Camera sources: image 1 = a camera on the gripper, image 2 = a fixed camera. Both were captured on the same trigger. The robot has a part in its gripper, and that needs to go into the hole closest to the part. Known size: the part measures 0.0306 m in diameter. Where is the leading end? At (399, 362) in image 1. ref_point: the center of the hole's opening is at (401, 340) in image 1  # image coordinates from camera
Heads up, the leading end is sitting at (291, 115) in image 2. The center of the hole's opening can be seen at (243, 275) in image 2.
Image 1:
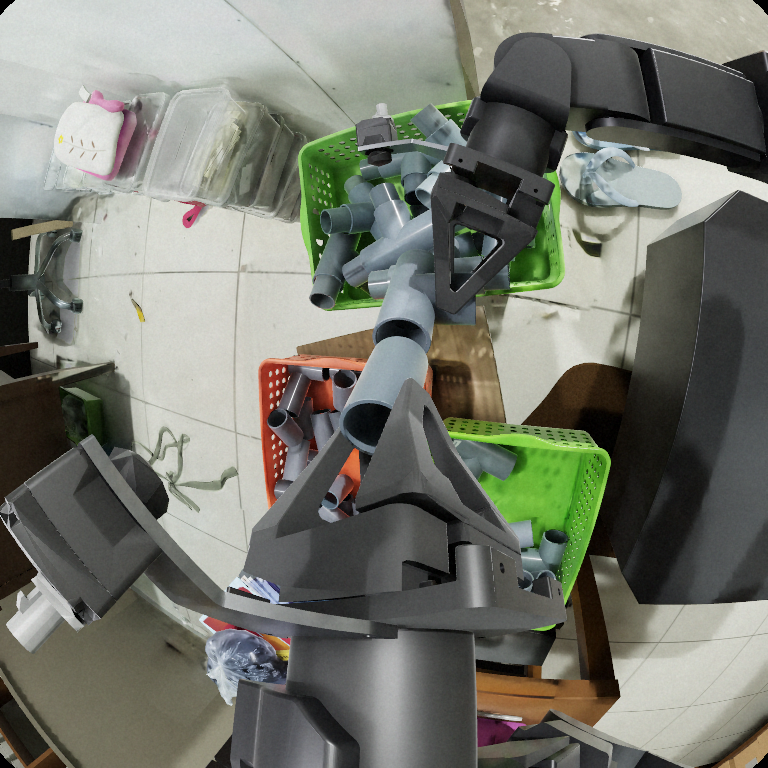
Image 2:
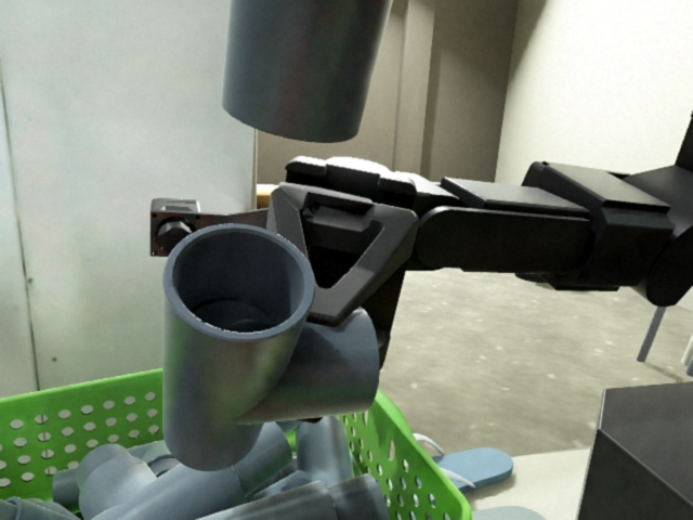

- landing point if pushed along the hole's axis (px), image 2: (264, 230)
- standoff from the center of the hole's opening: 37.3 mm
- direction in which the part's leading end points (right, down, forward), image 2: [-0.24, 0.81, 0.54]

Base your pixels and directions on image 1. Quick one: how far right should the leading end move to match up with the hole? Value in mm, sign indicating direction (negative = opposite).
-1.8
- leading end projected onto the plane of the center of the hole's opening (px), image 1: (409, 320)
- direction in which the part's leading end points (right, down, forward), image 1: [0.21, -0.54, 0.82]
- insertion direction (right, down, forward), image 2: [-0.29, 0.65, 0.71]
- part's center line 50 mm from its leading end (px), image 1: (378, 420)
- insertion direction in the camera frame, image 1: [0.19, -0.73, 0.66]

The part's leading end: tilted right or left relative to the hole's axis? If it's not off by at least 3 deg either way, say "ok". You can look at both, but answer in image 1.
right

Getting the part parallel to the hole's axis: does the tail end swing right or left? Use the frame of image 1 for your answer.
right

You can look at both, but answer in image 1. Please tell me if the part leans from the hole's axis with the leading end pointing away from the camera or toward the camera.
away

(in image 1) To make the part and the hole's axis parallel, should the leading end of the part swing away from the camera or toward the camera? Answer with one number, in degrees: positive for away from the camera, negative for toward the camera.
-14
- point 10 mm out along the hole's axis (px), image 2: (248, 249)
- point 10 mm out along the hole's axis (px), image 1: (398, 351)

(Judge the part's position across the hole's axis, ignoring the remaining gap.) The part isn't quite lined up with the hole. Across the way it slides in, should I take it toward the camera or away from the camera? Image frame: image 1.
away
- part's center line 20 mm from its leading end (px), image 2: (308, 17)

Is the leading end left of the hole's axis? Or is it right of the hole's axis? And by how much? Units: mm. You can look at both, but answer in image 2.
right, 2.9 mm

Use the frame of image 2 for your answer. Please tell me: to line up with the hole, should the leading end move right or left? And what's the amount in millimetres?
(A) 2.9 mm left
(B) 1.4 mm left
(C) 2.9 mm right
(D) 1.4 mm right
A
